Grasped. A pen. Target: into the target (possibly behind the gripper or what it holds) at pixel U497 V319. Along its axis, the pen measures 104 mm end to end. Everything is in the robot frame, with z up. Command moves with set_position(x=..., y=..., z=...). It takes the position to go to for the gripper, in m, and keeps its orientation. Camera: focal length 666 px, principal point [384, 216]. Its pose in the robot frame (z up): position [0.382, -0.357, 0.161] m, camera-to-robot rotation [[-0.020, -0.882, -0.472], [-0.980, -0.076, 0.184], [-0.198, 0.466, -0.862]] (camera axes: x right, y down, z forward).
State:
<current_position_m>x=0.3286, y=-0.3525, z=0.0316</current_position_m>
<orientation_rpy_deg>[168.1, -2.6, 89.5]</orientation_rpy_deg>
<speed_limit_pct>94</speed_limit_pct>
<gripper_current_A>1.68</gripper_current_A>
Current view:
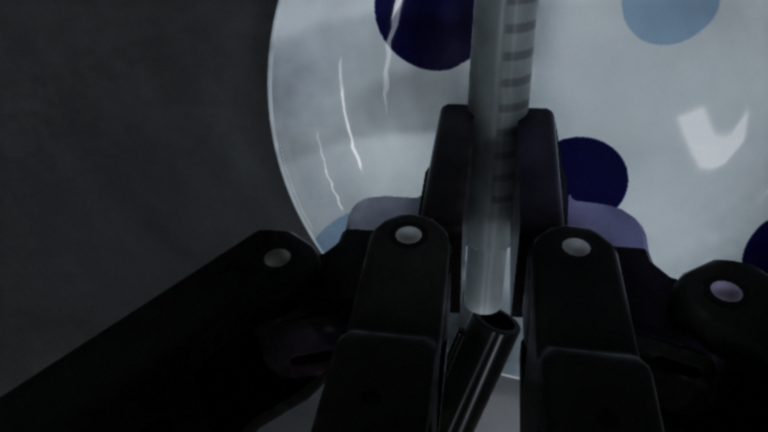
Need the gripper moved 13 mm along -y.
set_position(x=0.3286, y=-0.3655, z=0.0316)

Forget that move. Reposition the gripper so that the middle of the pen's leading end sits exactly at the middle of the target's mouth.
set_position(x=0.3207, y=-0.3559, z=0.0267)
